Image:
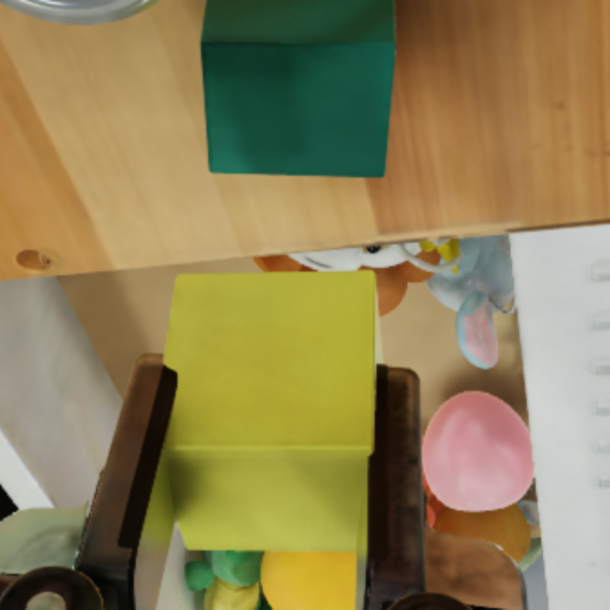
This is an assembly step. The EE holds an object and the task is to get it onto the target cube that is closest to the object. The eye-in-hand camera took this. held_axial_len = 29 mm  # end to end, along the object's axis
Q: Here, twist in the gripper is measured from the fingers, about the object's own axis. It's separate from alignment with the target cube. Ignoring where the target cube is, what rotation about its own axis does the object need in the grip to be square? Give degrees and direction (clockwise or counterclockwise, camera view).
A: 7° clockwise
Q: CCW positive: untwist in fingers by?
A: -7°
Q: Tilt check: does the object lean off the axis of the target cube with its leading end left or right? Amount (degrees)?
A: 1° right
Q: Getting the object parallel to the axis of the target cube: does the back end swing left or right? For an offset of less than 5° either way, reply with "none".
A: none
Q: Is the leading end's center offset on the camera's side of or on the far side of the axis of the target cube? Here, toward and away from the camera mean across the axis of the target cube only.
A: far side
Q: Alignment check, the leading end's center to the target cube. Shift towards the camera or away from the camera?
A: towards
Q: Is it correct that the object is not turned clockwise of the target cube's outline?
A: Yes
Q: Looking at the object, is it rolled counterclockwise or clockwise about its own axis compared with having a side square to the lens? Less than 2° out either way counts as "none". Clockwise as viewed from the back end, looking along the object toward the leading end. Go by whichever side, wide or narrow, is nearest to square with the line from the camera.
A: counterclockwise
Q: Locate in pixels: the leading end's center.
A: [285, 329]
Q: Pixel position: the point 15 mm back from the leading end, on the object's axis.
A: [278, 414]
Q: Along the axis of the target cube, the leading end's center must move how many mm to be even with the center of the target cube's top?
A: 28.6 mm
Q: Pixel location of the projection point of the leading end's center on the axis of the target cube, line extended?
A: [289, 254]
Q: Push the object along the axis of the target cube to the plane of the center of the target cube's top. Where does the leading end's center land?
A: [292, 190]
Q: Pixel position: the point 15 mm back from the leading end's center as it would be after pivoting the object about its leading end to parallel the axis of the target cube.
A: [280, 414]
